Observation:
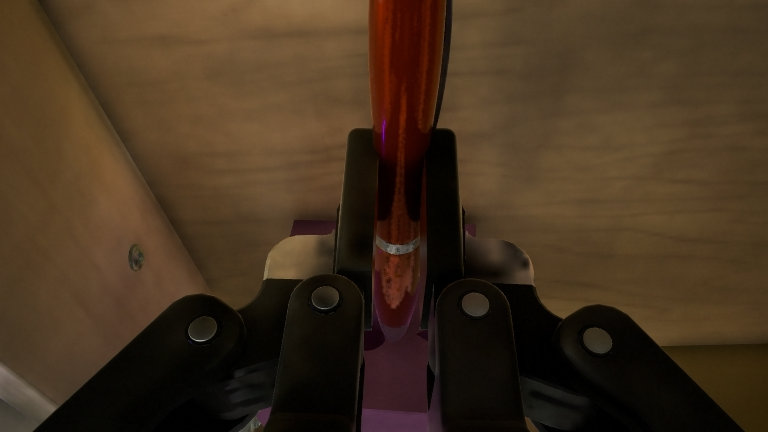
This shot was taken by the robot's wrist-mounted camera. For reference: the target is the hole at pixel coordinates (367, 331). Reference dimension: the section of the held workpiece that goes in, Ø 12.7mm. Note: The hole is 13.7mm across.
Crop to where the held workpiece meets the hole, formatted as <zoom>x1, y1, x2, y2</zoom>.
<zoom>290, 220, 470, 400</zoom>
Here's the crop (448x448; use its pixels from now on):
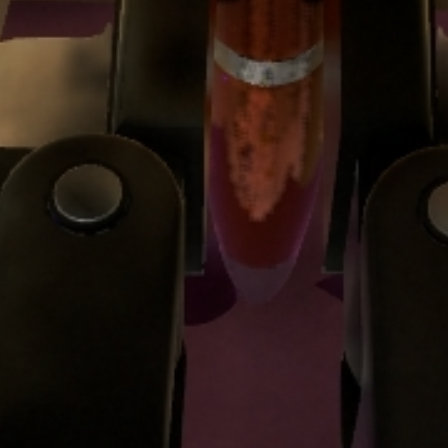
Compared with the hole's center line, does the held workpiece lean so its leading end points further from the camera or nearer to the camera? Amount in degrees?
Further, 2.1 degrees
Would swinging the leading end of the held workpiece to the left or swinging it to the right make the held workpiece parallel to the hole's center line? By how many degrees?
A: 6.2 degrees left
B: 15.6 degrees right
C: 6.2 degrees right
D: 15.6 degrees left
C
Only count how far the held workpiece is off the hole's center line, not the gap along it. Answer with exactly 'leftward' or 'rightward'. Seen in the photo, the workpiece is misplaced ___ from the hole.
rightward
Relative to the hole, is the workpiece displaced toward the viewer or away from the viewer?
Toward the viewer
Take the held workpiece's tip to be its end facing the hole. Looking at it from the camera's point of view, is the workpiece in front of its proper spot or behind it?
front
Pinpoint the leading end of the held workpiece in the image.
(257, 291)
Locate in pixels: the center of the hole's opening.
(192, 277)
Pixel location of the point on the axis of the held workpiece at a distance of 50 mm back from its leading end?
(268, 55)
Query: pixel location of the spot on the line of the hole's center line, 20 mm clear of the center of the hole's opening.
(171, 196)
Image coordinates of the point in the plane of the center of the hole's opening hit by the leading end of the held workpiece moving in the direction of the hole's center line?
(261, 310)
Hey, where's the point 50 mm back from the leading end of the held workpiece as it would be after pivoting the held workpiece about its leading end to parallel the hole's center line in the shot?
(212, 50)
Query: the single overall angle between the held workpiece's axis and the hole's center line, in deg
6.5 degrees
